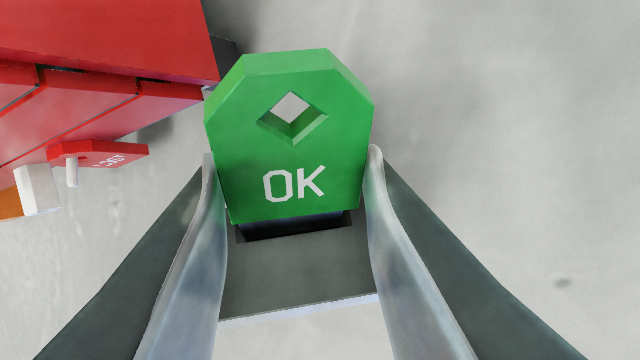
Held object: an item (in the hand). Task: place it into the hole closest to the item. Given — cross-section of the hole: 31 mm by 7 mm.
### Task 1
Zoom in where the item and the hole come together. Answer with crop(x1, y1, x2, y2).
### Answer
crop(170, 10, 430, 270)
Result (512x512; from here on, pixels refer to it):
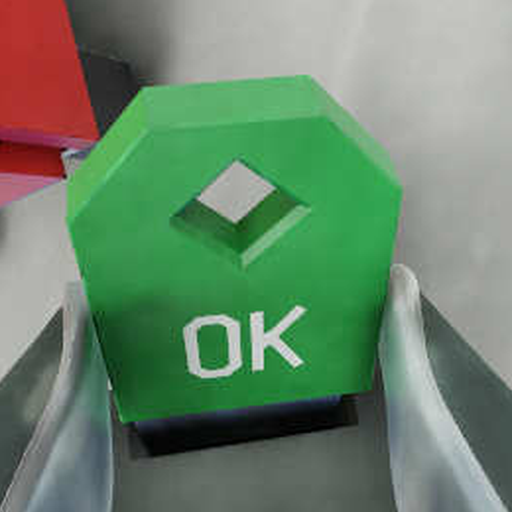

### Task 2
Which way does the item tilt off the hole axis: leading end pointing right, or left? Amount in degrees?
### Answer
right, 1°

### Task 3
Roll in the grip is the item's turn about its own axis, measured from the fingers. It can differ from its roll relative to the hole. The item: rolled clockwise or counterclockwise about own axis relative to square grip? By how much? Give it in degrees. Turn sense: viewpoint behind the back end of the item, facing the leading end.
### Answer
counterclockwise, 6°

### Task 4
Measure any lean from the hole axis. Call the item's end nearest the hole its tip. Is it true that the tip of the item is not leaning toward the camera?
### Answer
No

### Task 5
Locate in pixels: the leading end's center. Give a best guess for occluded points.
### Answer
(245, 387)

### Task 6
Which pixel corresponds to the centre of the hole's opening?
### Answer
(243, 417)

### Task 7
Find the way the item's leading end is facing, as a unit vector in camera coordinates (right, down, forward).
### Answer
[-0.02, 0.64, 0.77]

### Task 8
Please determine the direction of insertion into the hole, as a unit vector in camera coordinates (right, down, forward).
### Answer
[-0.06, 0.38, 0.92]

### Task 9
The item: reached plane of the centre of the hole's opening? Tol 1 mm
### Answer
no

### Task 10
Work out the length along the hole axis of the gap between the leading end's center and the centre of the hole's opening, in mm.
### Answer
12 mm

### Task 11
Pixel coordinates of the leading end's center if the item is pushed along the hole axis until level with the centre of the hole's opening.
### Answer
(246, 416)

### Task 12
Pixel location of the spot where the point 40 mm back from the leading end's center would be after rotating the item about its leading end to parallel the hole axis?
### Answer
(243, 213)
